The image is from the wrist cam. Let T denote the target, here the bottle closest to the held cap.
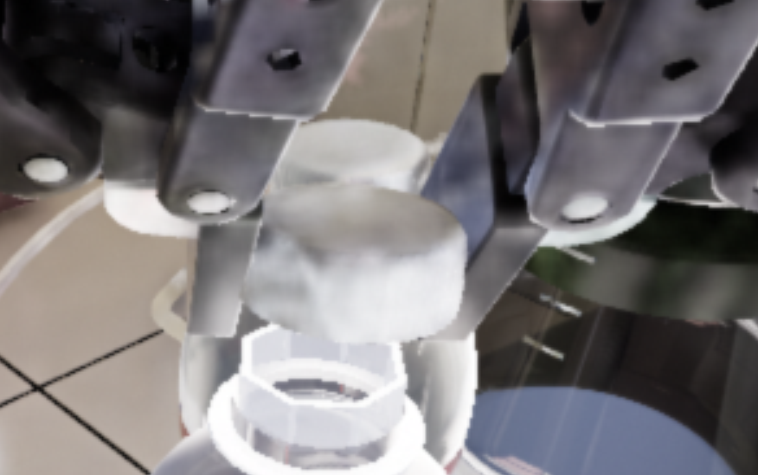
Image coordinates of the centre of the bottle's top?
(322, 358)

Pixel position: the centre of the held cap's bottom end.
(345, 295)

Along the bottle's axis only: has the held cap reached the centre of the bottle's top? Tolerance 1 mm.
No

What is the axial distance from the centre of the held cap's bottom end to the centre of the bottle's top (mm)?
10.8

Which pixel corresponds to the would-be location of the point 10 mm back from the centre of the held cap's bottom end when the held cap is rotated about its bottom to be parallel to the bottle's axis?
(353, 229)

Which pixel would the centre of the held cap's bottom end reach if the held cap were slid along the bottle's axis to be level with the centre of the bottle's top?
(337, 359)

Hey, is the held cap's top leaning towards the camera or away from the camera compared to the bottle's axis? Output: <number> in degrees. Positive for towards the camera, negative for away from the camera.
-6

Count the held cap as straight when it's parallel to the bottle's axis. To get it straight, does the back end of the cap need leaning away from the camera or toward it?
Toward the camera

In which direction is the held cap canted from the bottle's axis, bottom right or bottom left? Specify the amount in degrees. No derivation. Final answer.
1° left

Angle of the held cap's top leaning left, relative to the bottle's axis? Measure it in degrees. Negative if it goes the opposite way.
-1
